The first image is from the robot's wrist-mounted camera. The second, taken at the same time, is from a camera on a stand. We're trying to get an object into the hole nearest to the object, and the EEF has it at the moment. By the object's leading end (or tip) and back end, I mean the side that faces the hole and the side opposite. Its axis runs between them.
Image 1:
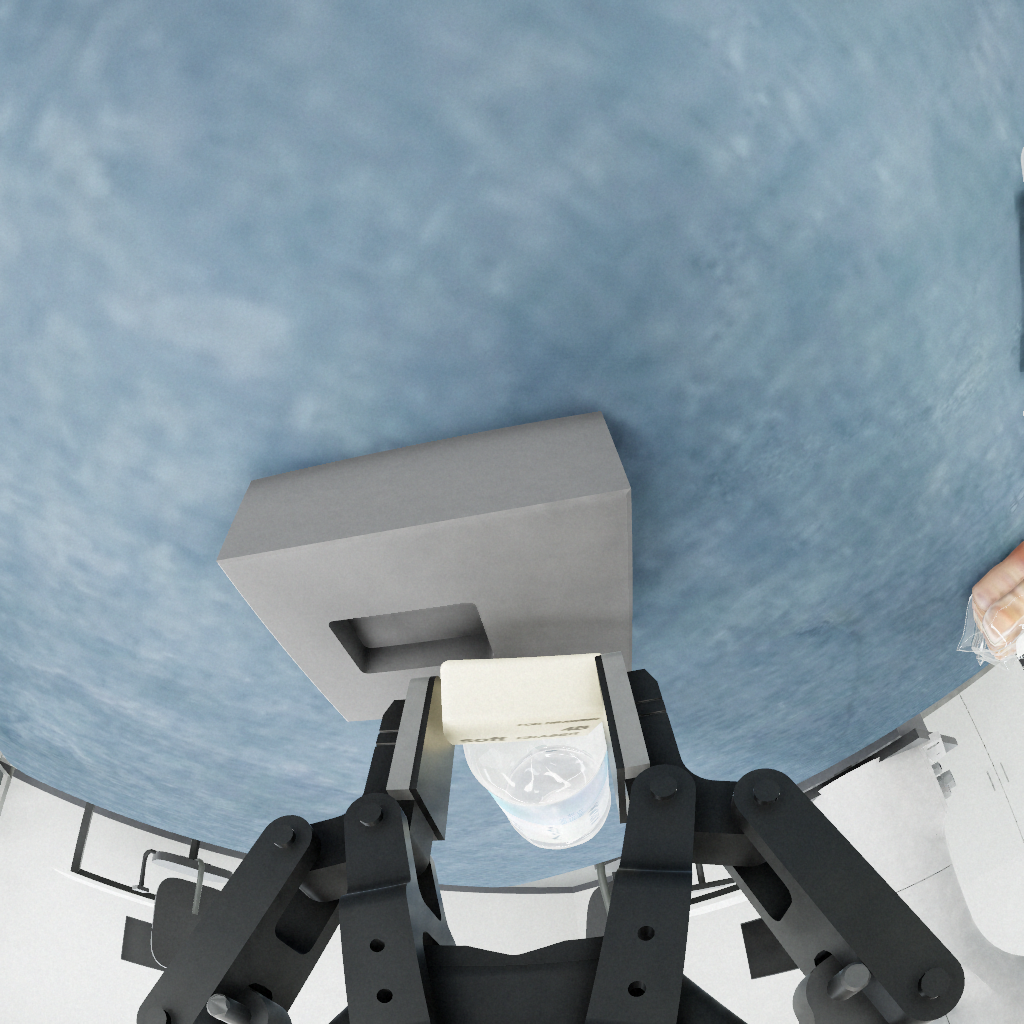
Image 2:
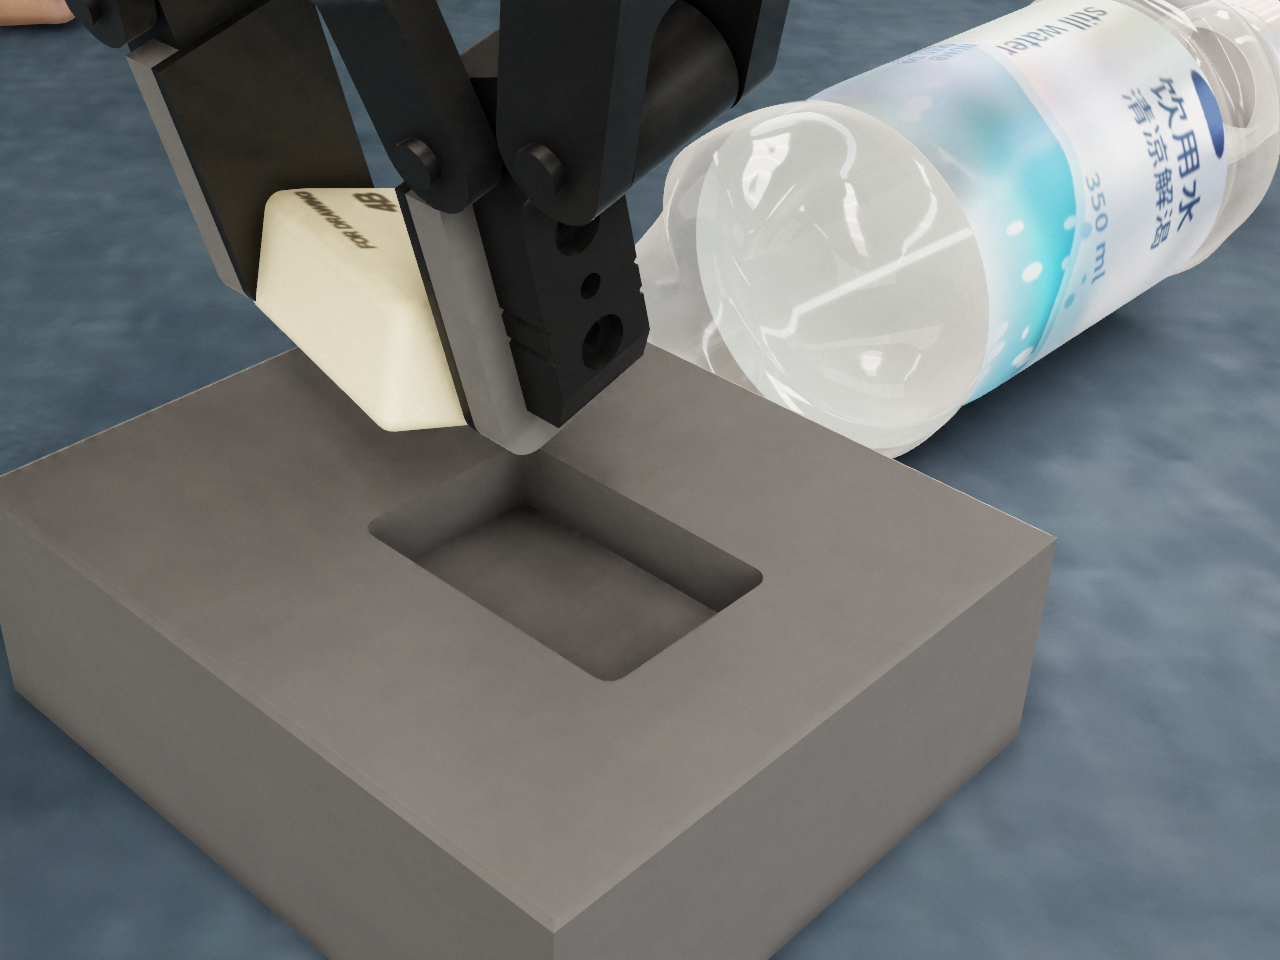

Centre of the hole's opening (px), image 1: [412, 641]
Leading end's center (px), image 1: [518, 672]
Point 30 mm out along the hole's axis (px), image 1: [408, 739]
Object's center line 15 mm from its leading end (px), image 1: [524, 728]
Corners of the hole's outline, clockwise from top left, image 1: [325, 621], [474, 601], [495, 658], [363, 674]
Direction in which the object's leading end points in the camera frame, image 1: [-0.09, -0.81, 0.59]
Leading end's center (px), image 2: [405, 360]
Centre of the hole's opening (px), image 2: [562, 551]
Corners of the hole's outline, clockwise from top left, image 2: [359, 527], [523, 440], [771, 576], [609, 686]
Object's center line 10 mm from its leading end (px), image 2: [416, 285]
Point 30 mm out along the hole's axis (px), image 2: [563, 330]
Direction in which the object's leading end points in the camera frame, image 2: [-0.19, 0.89, 0.42]
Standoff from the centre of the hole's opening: 13.7 mm
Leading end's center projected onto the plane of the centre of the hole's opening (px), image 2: [410, 453]
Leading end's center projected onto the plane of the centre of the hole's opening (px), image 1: [514, 630]
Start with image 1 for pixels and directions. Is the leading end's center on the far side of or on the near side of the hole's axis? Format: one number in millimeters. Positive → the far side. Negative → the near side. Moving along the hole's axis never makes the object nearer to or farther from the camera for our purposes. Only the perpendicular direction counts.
-5.3
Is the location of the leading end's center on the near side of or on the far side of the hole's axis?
Near side
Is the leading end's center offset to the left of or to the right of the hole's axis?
Right
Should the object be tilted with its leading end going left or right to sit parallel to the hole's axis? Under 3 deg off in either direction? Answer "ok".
ok
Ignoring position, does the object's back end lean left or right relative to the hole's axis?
Right
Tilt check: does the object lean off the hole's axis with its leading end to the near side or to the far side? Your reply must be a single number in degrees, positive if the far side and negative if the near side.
-12
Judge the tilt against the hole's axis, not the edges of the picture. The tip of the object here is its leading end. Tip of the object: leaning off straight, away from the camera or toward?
Toward
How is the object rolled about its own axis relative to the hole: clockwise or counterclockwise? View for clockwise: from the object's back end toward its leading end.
Clockwise
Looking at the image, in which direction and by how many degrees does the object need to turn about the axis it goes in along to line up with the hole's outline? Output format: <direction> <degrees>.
counterclockwise 15
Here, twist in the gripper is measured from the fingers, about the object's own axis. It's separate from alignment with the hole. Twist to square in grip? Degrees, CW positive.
-15°
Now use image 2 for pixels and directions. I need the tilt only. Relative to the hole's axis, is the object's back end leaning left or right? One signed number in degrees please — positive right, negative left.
10
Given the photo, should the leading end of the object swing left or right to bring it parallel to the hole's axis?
Right
